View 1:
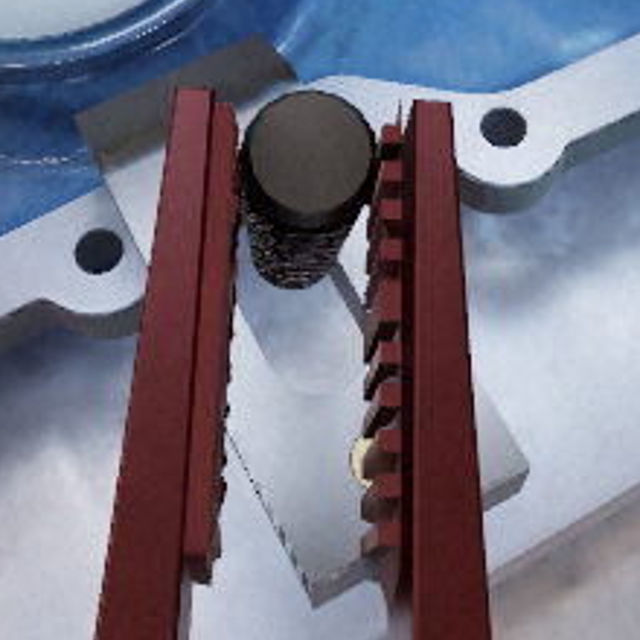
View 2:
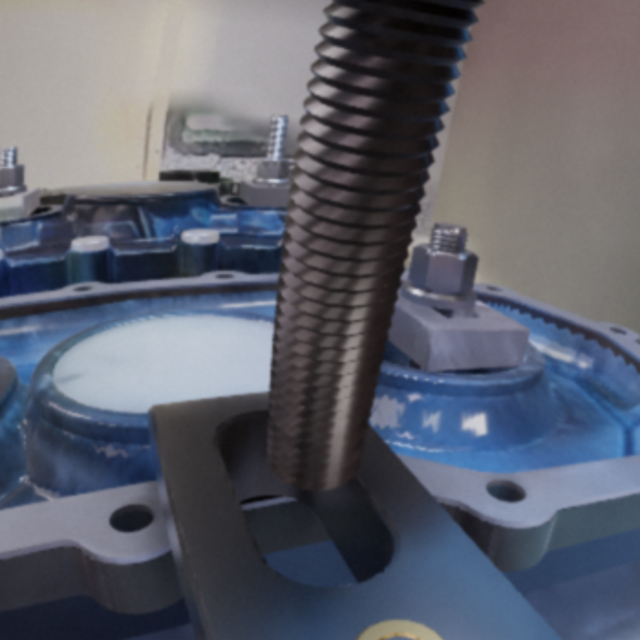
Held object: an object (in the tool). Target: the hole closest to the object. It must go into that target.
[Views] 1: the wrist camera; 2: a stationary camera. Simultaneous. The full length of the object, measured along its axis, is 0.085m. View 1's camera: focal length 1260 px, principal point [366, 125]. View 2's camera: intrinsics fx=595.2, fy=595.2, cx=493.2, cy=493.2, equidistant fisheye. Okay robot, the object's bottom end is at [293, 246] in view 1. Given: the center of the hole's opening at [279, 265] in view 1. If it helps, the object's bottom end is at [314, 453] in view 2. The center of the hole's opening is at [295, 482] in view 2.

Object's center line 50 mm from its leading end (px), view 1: [301, 202]
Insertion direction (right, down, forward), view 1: [0.01, 0.48, 0.88]
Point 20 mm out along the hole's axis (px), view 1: [270, 217]
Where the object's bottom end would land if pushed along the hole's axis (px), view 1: [295, 256]
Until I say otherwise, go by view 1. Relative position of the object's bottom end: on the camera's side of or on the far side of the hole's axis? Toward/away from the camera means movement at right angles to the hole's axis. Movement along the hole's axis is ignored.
Far side
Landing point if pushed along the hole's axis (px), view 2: [312, 478]
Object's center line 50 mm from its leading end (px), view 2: [370, 129]
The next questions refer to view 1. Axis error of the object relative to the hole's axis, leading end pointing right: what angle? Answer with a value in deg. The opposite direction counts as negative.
-2
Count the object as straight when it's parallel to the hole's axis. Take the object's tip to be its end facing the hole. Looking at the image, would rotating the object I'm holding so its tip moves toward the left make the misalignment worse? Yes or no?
Yes
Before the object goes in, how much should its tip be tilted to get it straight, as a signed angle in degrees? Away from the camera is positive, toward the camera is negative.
-17°
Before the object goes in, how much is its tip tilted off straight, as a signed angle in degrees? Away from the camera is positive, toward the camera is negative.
+17°
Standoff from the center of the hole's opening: 4.5 mm
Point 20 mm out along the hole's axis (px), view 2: [300, 361]
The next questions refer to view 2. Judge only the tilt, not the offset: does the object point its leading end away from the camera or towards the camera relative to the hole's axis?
Away
